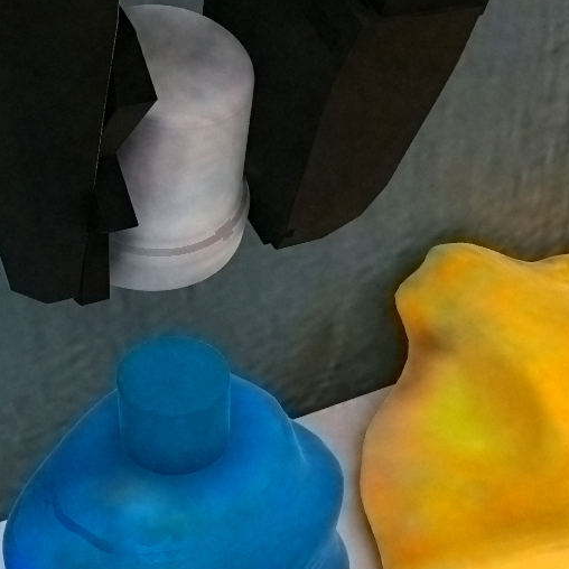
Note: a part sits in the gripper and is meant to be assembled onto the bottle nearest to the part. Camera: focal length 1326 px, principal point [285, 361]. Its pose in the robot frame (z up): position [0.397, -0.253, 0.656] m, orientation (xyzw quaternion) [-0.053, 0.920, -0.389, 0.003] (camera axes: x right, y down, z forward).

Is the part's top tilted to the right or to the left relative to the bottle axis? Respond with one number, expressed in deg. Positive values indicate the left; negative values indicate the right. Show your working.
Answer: Leading end at [140, 212]
20 mm back along its center line: [163, 88]
If it were straight, that would be at [133, 67]
The difference has a component of 29.0 px to the right
At about 9.22 px/mm, that's 29.0 / 9.22 = 3.1 mm
Its top leans asin(3.1 / 20) = 9° that way, so its leading end points to the left
=> -9

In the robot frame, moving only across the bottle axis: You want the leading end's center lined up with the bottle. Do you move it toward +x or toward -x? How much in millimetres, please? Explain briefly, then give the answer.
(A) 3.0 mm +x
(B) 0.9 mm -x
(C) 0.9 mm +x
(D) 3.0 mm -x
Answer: Move to the right ≈ 3.2 mm, along [-0.98, -0.20, 0.00]
Move further from the camera ≈ 0.7 mm, along [0.20, -0.98, 0.00]
x: 3.2 × -0.98 + 0.7 × 0.2 = -3.0 mm
=> D

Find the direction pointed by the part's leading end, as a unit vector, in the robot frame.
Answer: [0.19, -0.14, -0.97]

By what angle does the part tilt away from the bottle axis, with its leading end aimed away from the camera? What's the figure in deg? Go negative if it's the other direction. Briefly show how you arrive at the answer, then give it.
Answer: If it were straight, the part would be seen about 52° from end-on
It's seen about 43° from end-on
Its top leans 52 - 43 = 9° nearer to the camera, so its leading end points further from the camera
=> 9

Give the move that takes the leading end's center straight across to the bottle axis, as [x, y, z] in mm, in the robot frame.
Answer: [-3.0, -1.3, 0.0]

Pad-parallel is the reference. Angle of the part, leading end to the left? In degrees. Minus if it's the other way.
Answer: -1

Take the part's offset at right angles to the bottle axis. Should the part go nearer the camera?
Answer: No

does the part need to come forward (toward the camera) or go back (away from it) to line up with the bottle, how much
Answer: back, 0.7 mm

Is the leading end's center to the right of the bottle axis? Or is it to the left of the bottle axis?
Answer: left

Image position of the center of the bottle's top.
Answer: [173, 372]

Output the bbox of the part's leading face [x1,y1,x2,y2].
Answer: [36, 138, 242, 293]

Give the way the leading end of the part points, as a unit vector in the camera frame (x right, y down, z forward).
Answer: [-0.21, 0.58, 0.78]

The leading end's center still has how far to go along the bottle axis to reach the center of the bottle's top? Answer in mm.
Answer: 28.0 mm

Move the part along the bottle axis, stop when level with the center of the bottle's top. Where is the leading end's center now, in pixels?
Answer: [149, 377]
